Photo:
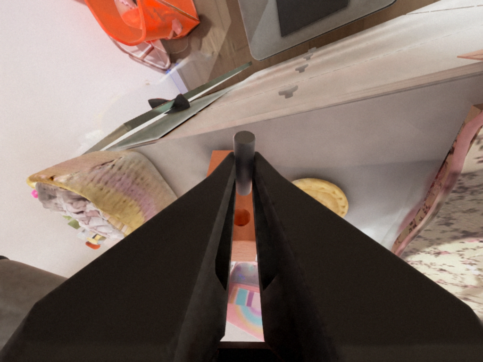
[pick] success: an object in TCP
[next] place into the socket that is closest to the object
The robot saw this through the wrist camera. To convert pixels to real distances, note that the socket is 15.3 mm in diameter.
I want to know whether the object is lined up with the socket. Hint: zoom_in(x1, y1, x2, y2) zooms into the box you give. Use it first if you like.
zoom_in(210, 140, 320, 250)
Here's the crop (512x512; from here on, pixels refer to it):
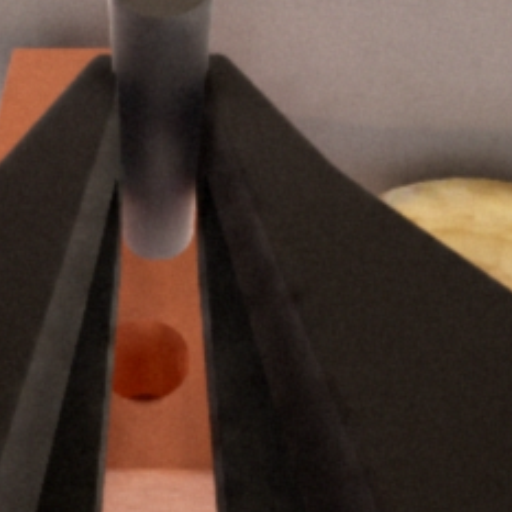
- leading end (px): (157, 235)
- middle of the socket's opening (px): (143, 358)
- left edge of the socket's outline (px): (97, 358)
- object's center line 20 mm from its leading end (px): (158, 149)
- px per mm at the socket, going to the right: 6.1
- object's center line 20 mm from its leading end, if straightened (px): (157, 132)
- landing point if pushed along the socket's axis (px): (156, 325)
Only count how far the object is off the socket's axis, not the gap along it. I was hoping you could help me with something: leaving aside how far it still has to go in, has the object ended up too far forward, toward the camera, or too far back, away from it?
back
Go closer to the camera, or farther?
Closer.
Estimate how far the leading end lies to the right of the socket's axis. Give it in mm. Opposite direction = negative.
2.2
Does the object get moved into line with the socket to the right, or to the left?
left
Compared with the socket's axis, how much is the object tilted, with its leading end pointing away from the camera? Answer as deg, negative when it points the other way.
8
